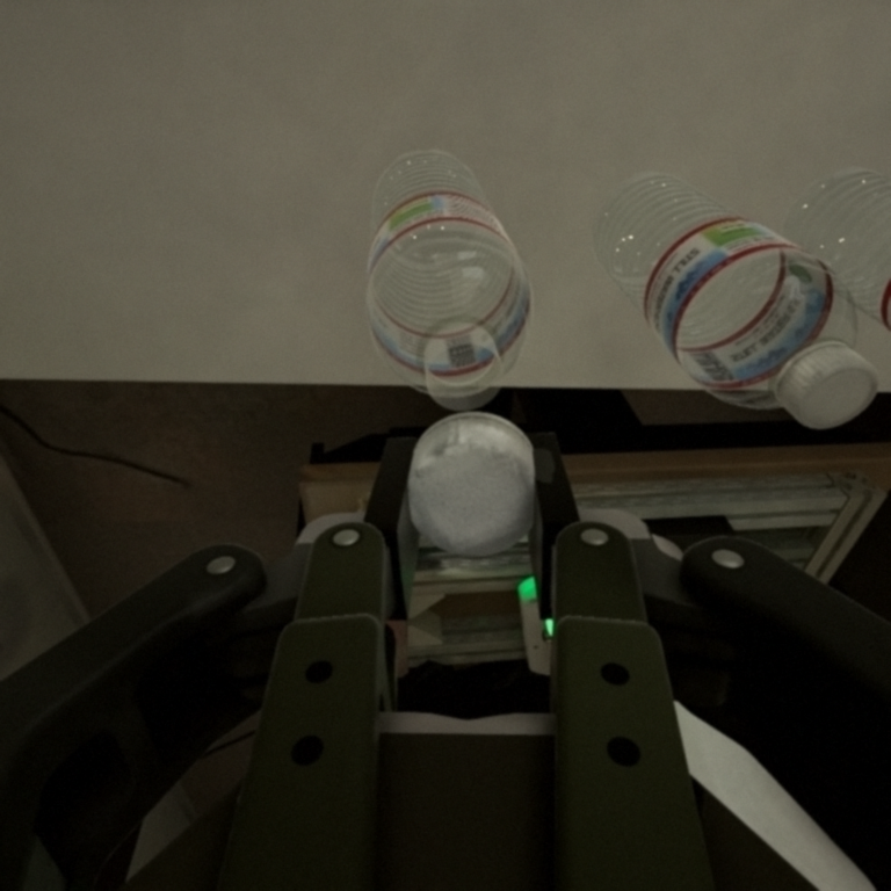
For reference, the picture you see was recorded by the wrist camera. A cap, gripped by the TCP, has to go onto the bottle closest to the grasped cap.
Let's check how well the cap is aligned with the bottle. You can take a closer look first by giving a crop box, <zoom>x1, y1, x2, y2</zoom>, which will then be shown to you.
<zoom>250, 140, 670, 560</zoom>
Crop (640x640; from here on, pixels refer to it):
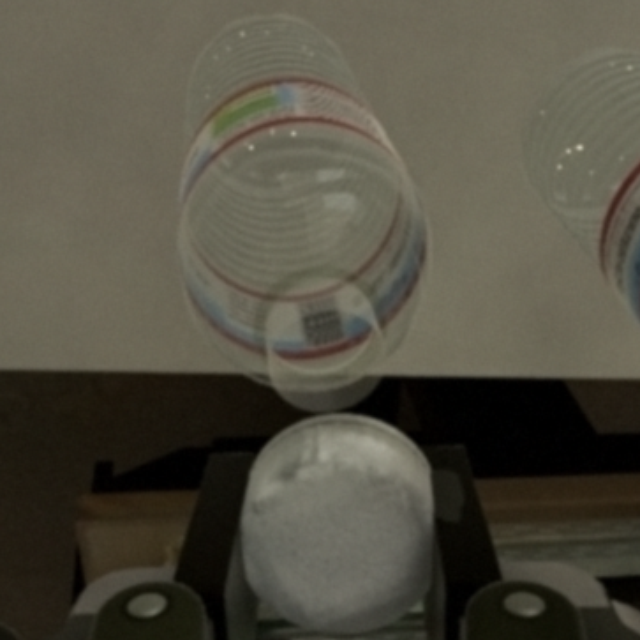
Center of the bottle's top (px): x=320, y=331
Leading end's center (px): x=341, y=501
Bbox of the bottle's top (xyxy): [252, 268, 387, 388]

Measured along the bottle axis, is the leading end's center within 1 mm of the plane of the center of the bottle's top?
No
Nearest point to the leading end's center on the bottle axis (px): x=367, y=546

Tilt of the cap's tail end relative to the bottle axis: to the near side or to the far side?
Near side

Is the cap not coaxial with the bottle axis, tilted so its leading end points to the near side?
No

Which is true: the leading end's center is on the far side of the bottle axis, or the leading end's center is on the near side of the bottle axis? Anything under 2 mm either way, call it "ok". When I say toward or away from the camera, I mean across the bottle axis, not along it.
Near side

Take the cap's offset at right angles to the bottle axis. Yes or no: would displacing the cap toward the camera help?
No
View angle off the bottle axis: 30.1°
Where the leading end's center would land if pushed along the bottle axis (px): x=300, y=292

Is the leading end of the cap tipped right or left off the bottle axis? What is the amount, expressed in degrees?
Right, 6.5°
